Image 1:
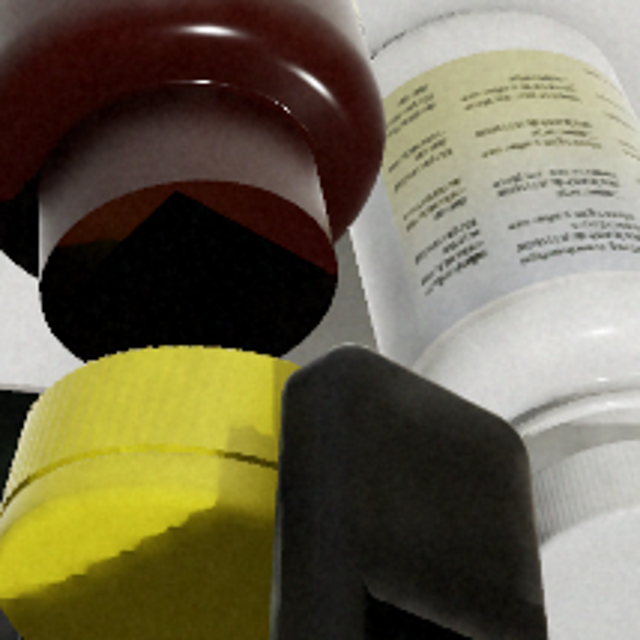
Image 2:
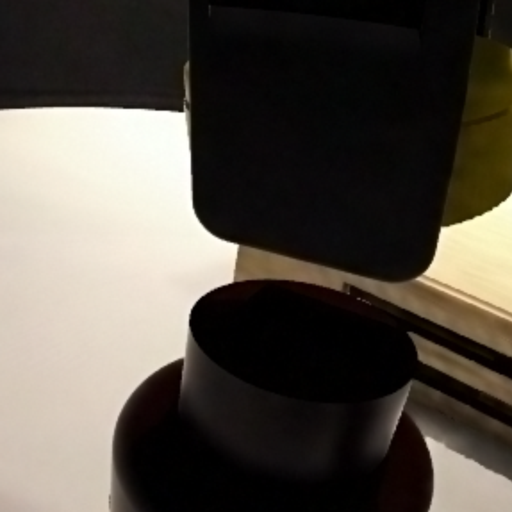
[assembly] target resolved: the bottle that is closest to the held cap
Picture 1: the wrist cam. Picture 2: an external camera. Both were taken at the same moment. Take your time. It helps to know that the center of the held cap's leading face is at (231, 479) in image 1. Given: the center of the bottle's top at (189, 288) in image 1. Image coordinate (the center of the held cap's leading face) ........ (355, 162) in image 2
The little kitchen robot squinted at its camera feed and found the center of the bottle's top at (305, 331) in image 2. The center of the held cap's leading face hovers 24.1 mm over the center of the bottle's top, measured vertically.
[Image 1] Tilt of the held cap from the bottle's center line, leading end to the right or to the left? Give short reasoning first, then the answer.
Leading end at (231, 479)
10 mm back along its center line: (214, 577)
If it were straight, that would be at (244, 575)
The difference has a component of 29.8 px to the left
At about 11.33 px/mm, that's 29.8 / 11.33 = 2.6 mm
Its rear end leans asin(2.6 / 10) = 15° that way, so its leading end points to the right
Answer: Right
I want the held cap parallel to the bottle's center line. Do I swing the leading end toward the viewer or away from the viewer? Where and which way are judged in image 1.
Away
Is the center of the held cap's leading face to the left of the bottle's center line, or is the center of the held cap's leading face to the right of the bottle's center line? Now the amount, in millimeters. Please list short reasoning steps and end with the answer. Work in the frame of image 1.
Leading end at (231, 479), bottle at (189, 288)
Gap along the axis ≈ 24.1 mm
Pushed straight on, it lands at (206, 286)
Its miss has a component of 17.3 px to the right
Scale that way ≈ 9.37 px/mm
Offset = 17.3 / 9.37 = 1.8 mm
Answer: Right, 1.8 mm
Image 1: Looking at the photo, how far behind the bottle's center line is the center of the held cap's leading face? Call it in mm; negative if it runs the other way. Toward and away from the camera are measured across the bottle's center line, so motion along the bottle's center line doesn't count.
0.0
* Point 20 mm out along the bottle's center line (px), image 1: (208, 445)
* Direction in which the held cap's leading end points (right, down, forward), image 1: [0.17, -0.63, 0.76]
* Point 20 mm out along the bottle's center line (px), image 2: (336, 192)
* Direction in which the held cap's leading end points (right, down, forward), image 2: [0.11, 0.86, 0.50]
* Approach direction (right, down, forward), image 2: [-0.14, 0.90, 0.41]
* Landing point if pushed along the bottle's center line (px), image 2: (317, 330)
